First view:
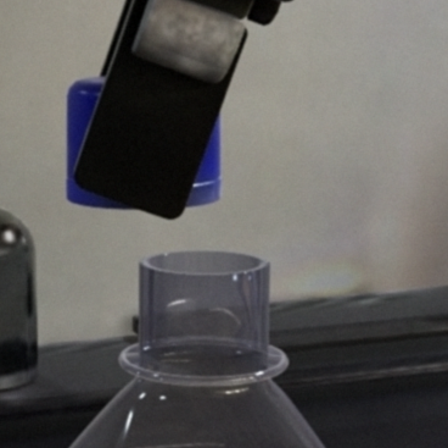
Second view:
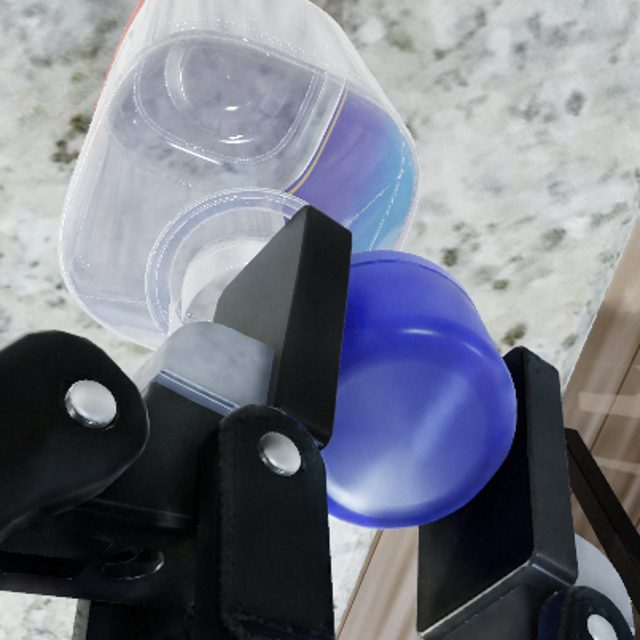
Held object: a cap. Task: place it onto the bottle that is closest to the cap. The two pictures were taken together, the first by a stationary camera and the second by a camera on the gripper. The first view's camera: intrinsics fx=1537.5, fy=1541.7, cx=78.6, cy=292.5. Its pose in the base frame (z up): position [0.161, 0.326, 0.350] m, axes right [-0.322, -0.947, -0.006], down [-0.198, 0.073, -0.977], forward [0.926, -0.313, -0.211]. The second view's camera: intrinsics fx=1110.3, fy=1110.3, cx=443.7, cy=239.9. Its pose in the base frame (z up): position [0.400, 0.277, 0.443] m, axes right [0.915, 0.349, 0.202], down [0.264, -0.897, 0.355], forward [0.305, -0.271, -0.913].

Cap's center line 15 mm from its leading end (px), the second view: [393, 402]
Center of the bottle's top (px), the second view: [256, 335]
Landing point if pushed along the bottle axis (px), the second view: [364, 318]
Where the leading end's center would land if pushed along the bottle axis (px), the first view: [143, 251]
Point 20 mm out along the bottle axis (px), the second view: [263, 401]
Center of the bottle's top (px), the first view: [204, 262]
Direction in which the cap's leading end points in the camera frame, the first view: [0.01, 0.98, 0.20]
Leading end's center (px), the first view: [143, 198]
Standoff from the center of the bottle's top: 10.7 mm
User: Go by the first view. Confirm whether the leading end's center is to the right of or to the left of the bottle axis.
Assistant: Left
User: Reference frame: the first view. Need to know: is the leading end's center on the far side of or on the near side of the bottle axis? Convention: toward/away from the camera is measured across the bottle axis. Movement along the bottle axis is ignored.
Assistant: Far side
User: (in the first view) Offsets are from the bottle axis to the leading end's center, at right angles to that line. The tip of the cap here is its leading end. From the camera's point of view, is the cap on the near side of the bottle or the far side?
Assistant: The far side.
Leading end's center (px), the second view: [375, 350]
